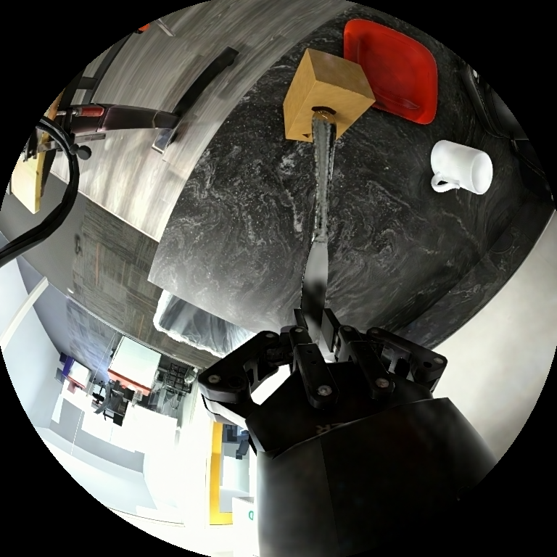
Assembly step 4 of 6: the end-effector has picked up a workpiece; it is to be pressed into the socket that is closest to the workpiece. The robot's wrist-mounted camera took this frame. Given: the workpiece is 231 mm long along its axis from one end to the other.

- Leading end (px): (324, 111)
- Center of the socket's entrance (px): (324, 110)
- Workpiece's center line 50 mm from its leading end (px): (324, 159)
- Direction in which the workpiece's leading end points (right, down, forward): [0.06, -0.97, -0.22]
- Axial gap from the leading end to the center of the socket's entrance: 0.08 cm
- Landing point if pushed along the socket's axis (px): (323, 110)
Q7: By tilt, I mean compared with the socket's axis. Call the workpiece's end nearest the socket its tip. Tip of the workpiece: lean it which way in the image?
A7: Left
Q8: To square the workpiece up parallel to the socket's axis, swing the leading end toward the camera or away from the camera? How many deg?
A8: Away, 6°
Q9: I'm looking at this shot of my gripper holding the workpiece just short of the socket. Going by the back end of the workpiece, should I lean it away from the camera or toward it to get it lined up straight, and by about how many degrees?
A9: Toward the camera, 6°
